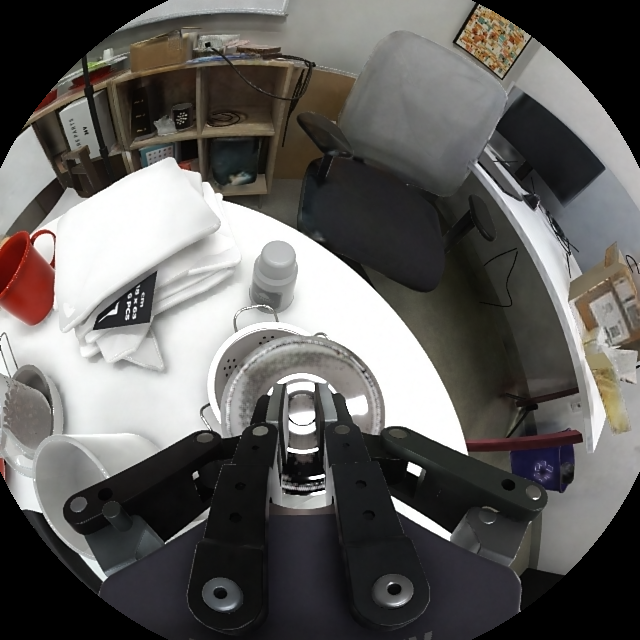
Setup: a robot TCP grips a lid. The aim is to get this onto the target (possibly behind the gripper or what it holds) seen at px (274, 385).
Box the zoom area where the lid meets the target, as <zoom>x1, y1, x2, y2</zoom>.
<zoom>130, 280, 470, 620</zoom>
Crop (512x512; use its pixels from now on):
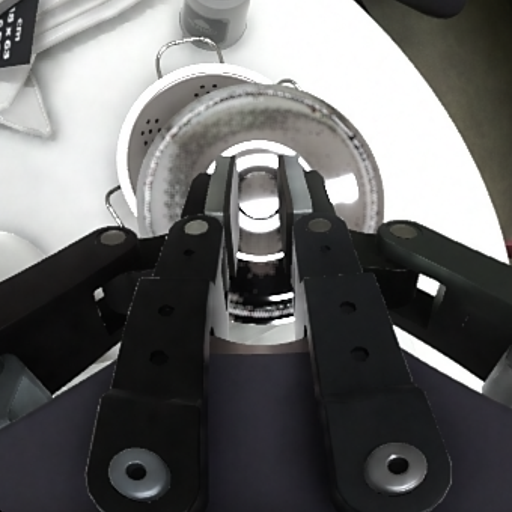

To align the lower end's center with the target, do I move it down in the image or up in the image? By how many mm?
up, 21.0 mm
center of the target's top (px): [218, 158]
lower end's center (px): [259, 200]
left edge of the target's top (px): [117, 149]
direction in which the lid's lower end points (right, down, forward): [-0.06, 0.45, 0.89]

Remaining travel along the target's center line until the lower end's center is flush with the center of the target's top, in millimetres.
Can't tell exactly when looking along the axis: roughly 25 to 45 mm. A look from the side would settle it.
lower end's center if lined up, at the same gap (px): [226, 145]
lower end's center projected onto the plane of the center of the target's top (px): [243, 201]
